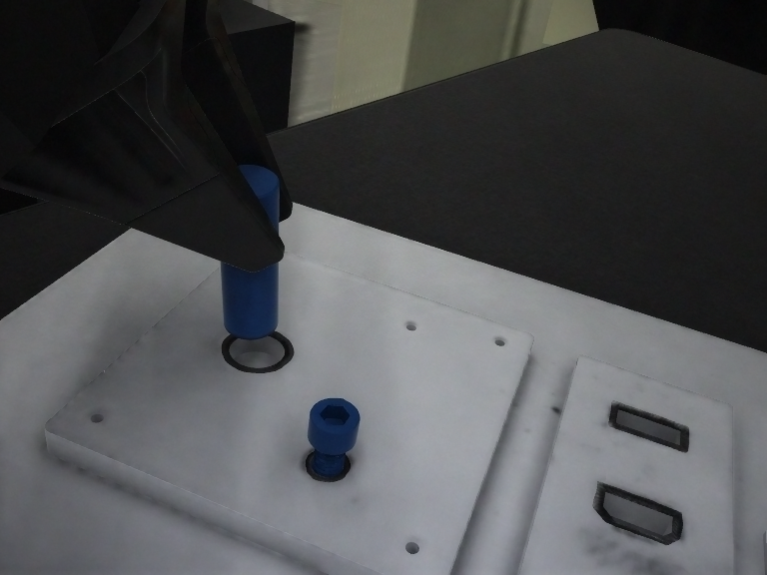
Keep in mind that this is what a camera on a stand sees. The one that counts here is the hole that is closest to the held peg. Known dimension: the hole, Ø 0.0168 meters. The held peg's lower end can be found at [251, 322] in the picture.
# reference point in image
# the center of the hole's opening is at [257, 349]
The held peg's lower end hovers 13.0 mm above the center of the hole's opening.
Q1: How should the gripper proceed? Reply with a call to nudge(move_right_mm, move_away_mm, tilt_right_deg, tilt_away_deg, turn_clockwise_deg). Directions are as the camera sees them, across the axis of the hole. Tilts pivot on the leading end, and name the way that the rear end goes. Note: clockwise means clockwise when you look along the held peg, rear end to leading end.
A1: nudge(2.2, 3.0, 3, 5, 0)
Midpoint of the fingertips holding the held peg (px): [272, 240]
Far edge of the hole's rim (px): [258, 332]
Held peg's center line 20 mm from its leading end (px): [249, 269]
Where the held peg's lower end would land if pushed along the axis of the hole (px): [249, 355]
